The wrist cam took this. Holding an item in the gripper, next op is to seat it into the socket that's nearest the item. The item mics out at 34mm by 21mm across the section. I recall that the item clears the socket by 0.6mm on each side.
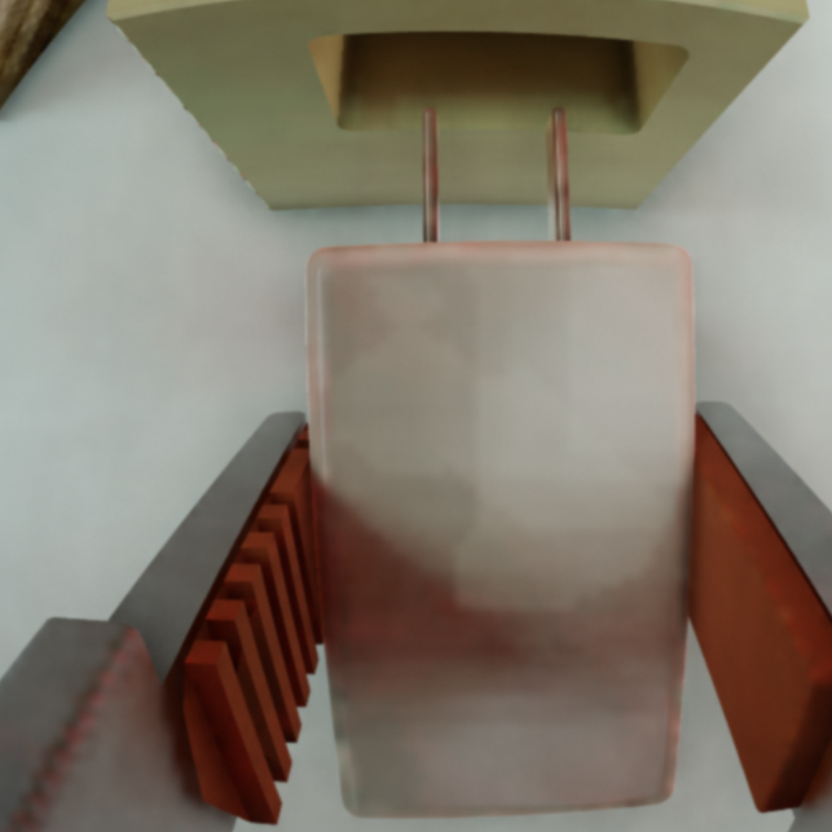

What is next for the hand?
Tilt the item's tail end 4 degrees to the near side, pivoting on its leading end. Then slide it straight in.

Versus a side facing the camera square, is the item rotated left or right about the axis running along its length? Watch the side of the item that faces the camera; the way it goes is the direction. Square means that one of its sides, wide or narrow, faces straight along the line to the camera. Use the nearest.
Right

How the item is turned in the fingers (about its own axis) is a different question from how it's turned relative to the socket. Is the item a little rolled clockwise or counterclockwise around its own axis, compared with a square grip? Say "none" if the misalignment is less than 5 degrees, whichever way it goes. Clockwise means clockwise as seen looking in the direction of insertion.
none
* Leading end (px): (493, 116)
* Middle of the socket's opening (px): (495, 86)
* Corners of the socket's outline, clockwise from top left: (304, 37), (695, 47), (636, 136), (339, 131)
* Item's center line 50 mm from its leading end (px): (502, 605)
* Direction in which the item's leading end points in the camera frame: [-0.02, -0.99, -0.13]
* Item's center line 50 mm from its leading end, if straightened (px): (497, 615)
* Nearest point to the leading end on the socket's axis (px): (496, 116)
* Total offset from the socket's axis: 0.3 mm
